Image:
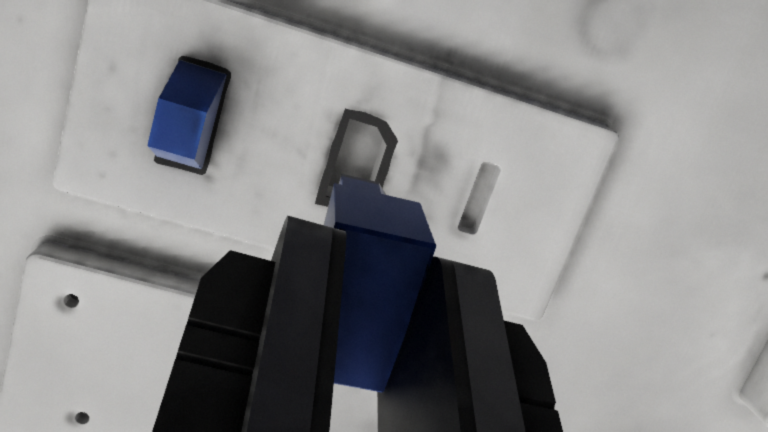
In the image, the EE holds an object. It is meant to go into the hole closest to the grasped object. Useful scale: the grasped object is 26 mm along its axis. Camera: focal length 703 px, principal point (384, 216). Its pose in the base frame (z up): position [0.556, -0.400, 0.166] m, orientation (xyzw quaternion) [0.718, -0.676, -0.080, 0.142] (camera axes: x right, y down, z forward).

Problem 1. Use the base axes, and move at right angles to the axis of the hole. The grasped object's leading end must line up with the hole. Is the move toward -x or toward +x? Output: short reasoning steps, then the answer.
Move to the right ≈ 2.4 mm, along [0.07, -1.00, 0.00]
Move toward the bottom of the picture ≈ 1.7 mm, along [-1.00, -0.07, 0.00]
x: 2.4 × 0.07 + 1.7 × -1.0 = -1.5 mm
Answer: -x
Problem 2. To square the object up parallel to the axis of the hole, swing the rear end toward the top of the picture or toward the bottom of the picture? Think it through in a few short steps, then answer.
Leading end at (356, 233)
20 mm back along its center line: (362, 292)
If it were straight, that would be at (362, 287)
The difference has a component of 5.9 px toward the bottom of the picture
At about 7.29 px/mm, that's 5.9 / 7.29 = 0.8 mm
Its rear end leans asin(0.8 / 20) = 2° that way, so its leading end points toward the top of the picture
Answer: up
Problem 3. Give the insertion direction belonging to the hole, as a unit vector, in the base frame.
[0.00, 0.00, -1.00]
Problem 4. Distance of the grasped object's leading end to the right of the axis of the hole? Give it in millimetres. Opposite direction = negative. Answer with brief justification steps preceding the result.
Leading end at (356, 233), hole at (358, 164)
Gap along the axis ≈ 50.1 mm
Pushed straight in, it lands at (347, 157)
Its miss has a component of 10.7 px to the left
Scale that way ≈ 4.54 px/mm
Offset = 10.7 / 4.54 = 2.4 mm
Answer: -2.4
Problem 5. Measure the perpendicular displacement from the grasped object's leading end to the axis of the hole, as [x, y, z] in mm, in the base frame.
[-1.5, -2.5, 0.0]
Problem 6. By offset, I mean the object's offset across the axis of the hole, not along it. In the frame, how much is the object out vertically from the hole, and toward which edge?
1.7 mm, toward the top edge
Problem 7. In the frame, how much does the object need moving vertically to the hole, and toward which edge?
1.7 mm, toward the bottom edge
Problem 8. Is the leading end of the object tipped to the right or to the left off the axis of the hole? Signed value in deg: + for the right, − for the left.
0
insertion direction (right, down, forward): [-0.08, -0.31, 0.95]
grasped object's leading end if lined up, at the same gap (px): (371, 243)
